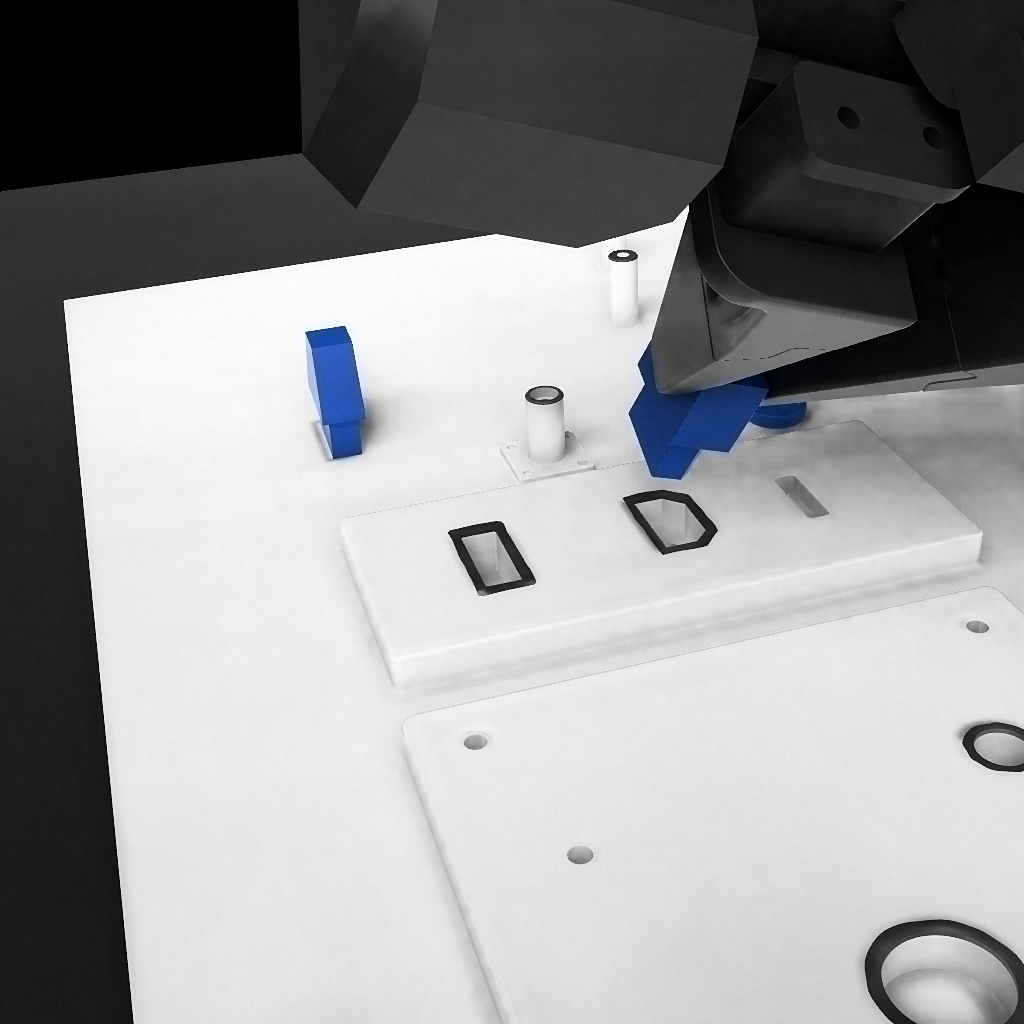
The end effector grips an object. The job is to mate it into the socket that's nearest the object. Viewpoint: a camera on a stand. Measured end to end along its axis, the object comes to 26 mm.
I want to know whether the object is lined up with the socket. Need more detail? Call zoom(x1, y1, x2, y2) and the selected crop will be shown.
zoom(530, 350, 840, 660)
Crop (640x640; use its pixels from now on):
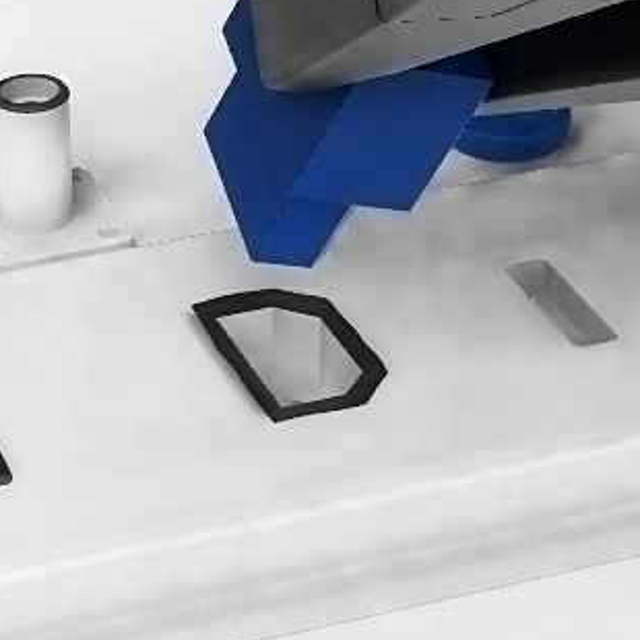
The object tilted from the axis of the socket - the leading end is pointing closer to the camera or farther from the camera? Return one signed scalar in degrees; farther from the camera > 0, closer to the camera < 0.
11.3
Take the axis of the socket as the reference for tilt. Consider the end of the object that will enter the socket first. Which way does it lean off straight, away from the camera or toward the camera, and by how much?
Away from the camera, 11.3°
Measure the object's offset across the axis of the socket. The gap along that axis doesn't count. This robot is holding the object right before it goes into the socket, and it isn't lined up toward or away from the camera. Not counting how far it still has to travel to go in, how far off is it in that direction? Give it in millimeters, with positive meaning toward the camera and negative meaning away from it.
+8.6 mm
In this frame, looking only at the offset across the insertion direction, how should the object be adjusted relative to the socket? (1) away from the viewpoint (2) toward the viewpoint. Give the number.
1
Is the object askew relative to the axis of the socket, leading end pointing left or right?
left
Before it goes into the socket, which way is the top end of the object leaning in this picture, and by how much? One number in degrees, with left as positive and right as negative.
-24.3°
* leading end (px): (266, 199)
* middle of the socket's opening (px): (294, 348)
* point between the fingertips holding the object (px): (341, 60)
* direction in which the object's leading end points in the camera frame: [-0.35, 0.66, 0.66]
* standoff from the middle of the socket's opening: 21.0 mm
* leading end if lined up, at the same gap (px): (296, 153)
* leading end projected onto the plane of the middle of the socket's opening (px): (265, 396)
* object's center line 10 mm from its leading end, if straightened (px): (266, 99)
